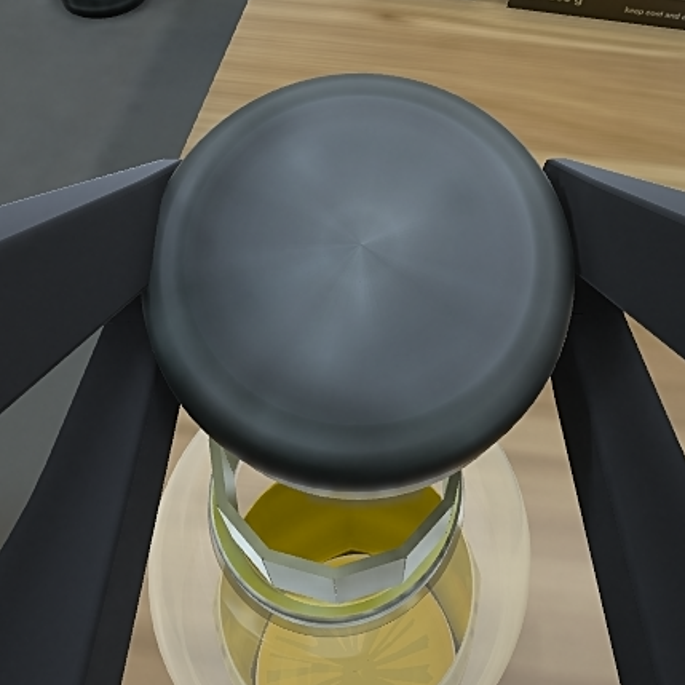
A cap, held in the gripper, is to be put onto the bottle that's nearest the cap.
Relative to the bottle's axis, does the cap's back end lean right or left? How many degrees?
Left, 1°

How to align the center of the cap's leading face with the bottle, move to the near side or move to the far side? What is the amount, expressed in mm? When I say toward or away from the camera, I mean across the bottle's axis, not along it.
Near side, 4 mm

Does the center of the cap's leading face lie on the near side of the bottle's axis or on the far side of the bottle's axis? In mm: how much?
Far side, 4 mm

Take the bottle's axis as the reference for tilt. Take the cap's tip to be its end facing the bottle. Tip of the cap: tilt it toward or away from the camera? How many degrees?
Toward, 16°

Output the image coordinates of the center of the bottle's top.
(339, 437)

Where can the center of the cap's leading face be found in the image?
(363, 300)

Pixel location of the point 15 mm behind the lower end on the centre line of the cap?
(361, 256)

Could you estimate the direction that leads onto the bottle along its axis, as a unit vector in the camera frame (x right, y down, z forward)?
[-0.04, 0.65, 0.76]

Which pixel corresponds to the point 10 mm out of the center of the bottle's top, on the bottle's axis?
(336, 407)

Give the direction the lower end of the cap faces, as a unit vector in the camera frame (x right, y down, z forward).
[-0.05, 0.42, 0.91]

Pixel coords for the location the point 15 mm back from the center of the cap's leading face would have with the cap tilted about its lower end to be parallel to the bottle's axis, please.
(362, 219)

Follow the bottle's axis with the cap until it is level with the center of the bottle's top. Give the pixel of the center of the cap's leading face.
(364, 407)
